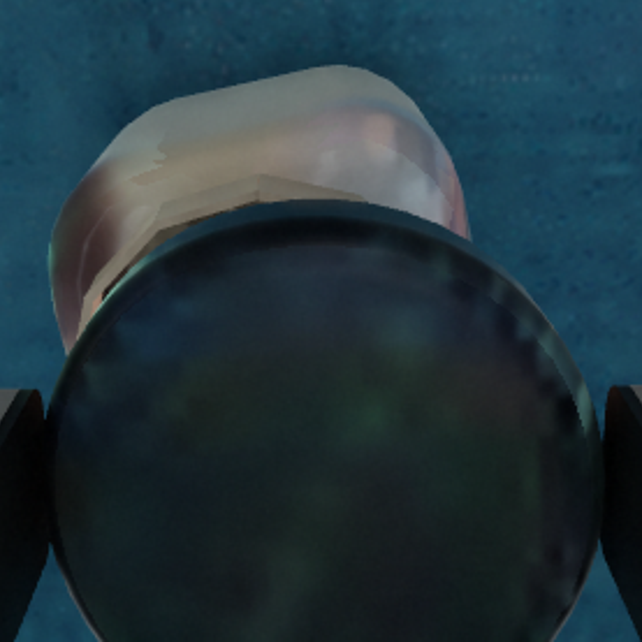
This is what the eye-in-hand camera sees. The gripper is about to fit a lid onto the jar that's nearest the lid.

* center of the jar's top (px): (268, 385)
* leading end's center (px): (318, 461)
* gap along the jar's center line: 36 mm
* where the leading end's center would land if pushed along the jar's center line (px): (318, 355)
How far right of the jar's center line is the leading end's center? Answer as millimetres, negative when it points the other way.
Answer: 7
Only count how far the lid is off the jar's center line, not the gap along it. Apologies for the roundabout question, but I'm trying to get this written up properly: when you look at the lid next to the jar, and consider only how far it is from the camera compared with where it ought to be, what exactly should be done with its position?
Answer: Move it farther from the camera
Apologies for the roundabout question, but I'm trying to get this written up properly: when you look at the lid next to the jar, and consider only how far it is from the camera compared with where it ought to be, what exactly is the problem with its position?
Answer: It's too close to the camera
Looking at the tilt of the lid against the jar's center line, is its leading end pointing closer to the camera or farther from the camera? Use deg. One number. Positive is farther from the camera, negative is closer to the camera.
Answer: 2
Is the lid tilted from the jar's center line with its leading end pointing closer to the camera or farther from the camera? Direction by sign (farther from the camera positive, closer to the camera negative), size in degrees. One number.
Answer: 2
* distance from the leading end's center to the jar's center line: 9 mm
